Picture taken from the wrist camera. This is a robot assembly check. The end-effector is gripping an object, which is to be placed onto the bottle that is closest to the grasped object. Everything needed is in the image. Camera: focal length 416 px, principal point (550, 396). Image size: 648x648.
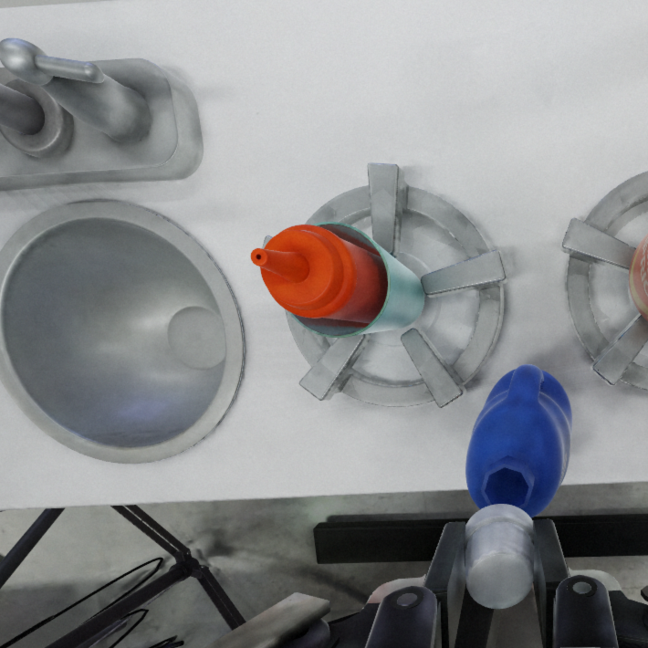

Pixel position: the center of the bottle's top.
(506, 489)

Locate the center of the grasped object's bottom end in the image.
(500, 536)

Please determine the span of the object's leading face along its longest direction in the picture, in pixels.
74

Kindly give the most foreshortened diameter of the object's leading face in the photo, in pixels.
66

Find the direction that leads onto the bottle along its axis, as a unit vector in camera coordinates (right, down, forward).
[0.01, -0.13, 0.99]

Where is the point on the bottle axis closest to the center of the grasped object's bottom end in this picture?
(501, 506)

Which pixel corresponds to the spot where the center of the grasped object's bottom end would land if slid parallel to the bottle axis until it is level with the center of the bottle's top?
(505, 517)

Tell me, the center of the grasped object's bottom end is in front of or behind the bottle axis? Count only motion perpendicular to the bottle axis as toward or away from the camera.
behind

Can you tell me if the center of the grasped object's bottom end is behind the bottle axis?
yes

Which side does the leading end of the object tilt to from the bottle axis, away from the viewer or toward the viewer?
toward

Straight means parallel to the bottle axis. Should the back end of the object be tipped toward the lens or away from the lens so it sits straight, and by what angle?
Toward the lens, 2°
